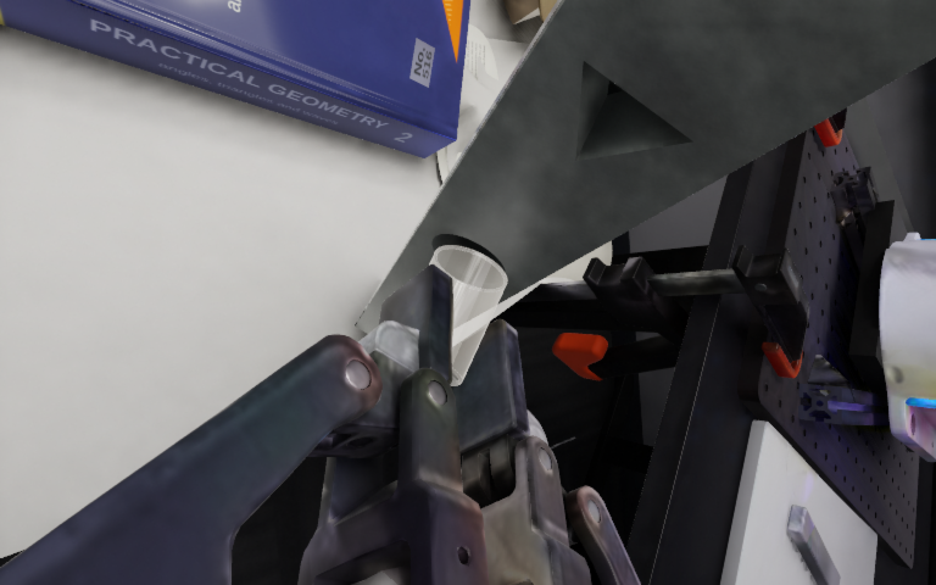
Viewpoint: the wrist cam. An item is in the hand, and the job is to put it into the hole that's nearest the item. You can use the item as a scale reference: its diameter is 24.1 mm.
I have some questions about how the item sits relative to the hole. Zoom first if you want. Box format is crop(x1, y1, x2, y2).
crop(410, 200, 570, 360)
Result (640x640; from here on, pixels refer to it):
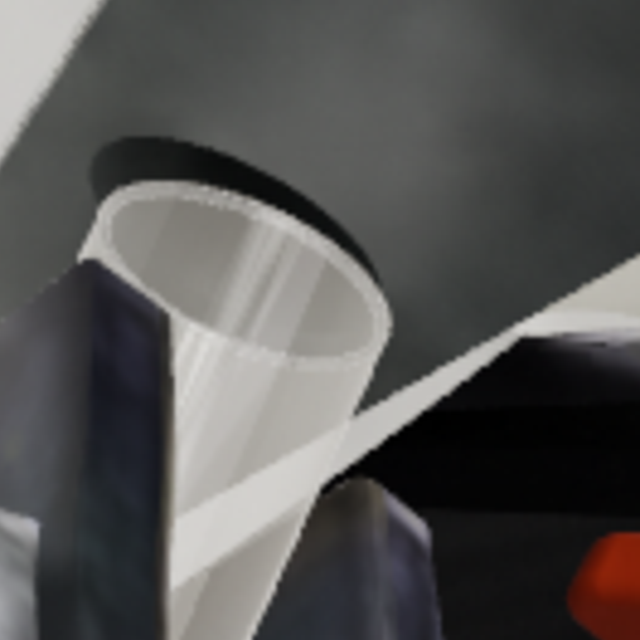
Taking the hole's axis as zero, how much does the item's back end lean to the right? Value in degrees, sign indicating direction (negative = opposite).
+3
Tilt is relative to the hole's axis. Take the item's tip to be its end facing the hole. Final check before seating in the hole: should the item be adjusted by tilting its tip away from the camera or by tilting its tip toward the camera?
It should be adjusted by tilting its tip 2° toward the camera.
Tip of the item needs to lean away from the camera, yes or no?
No
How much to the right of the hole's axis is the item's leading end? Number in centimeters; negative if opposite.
+0.2
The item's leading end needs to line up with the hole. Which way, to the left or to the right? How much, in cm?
0.2 cm left
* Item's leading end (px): (243,275)
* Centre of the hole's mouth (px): (234,240)
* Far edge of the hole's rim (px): (204,297)
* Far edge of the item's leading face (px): (212,333)
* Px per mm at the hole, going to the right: 12.8
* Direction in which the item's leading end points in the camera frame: [0.37, -0.84, 0.40]
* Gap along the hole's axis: 0.3 cm
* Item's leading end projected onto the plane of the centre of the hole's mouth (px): (259,245)
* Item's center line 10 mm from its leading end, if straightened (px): (186,384)
